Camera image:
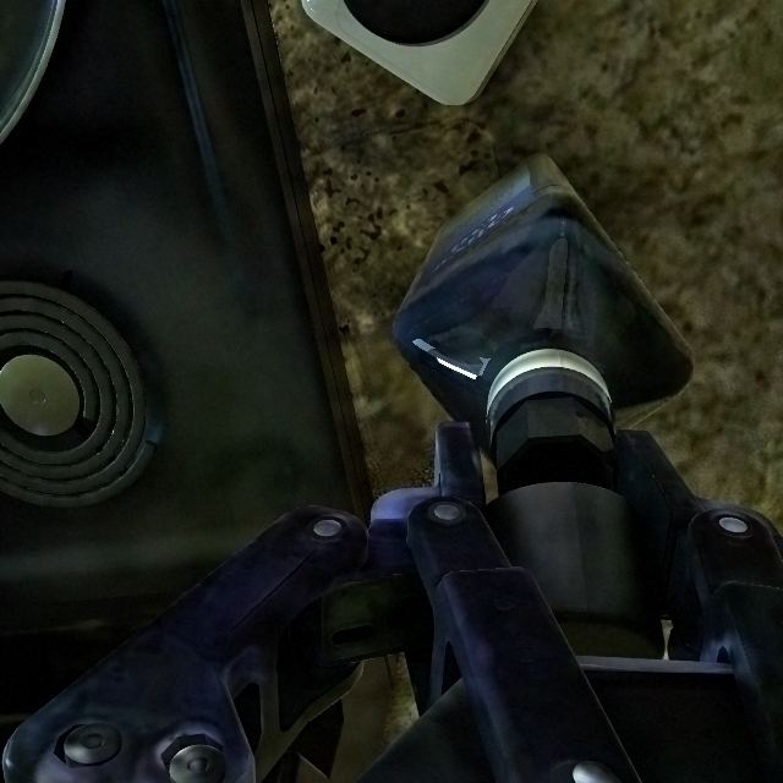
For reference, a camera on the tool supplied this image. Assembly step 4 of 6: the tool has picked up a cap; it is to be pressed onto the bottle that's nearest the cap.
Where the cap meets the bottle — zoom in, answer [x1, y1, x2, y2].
[410, 370, 690, 650]
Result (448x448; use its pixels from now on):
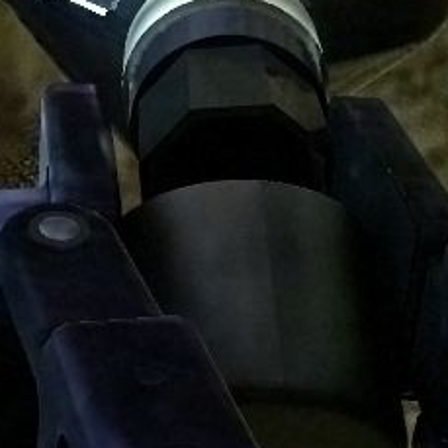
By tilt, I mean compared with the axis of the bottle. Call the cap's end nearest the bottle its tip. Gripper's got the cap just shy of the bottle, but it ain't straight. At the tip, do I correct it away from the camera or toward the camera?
Away
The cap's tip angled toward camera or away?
toward
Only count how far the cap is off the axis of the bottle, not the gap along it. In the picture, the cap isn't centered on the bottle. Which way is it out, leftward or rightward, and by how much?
Leftward, 1.7 mm
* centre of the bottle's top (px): (237, 194)
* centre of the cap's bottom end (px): (232, 259)
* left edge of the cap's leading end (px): (97, 270)
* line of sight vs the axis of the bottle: 27.5°
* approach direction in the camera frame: [0.13, -0.35, 0.93]
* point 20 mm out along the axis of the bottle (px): (248, 274)
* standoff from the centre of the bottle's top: 15.6 mm
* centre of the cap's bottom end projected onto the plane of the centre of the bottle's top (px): (224, 198)
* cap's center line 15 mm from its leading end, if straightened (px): (240, 330)
